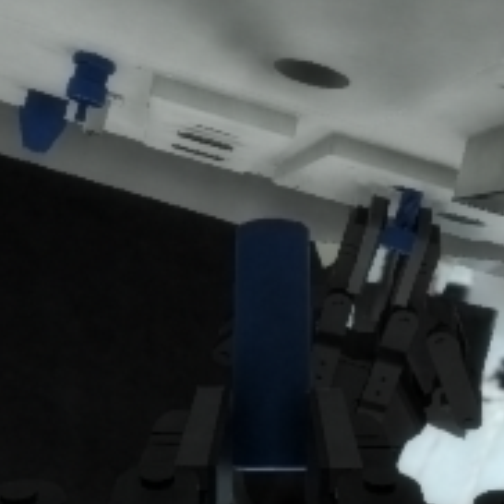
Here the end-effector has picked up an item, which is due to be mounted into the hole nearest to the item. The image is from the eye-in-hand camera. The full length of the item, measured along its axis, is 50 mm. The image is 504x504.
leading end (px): (272, 229)
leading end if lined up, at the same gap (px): (271, 227)
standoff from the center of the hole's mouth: 34 mm
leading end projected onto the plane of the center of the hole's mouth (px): (311, 81)

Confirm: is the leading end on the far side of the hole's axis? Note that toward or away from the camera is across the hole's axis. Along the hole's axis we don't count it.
yes

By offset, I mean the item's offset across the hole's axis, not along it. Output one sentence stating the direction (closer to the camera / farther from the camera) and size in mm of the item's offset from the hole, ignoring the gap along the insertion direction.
The item is 5 mm farther from the camera.

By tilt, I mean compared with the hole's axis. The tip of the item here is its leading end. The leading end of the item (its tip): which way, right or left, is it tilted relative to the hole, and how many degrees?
Left, 13°
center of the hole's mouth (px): (311, 74)

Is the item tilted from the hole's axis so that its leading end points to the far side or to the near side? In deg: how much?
far side, 15°

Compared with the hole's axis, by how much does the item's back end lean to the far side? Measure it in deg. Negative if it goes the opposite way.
-15
